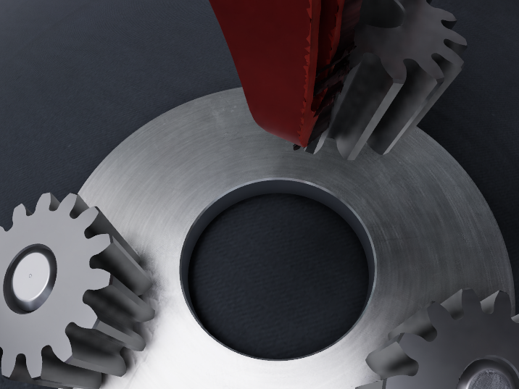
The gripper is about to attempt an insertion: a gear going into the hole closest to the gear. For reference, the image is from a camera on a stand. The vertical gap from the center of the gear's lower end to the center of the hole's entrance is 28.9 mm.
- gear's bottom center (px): x=332, y=86
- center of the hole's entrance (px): x=277, y=259
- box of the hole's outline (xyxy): [181, 178, 375, 358]
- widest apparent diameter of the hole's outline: 194 px
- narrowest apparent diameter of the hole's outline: 179 px
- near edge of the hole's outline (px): x=267, y=359
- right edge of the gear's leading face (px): x=414, y=107
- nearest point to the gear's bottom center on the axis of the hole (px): x=276, y=197
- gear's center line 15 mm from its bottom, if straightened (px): x=340, y=34
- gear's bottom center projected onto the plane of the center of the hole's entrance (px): x=320, y=160

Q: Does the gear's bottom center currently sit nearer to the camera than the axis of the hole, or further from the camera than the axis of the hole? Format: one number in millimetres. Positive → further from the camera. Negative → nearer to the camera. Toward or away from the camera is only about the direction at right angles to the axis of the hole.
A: 33

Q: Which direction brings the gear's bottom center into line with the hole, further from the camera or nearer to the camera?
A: nearer

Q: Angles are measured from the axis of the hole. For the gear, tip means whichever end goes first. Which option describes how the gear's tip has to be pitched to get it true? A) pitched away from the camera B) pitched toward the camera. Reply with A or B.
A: B

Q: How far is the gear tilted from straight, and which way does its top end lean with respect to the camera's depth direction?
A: 7.0 degrees, top end toward the camera
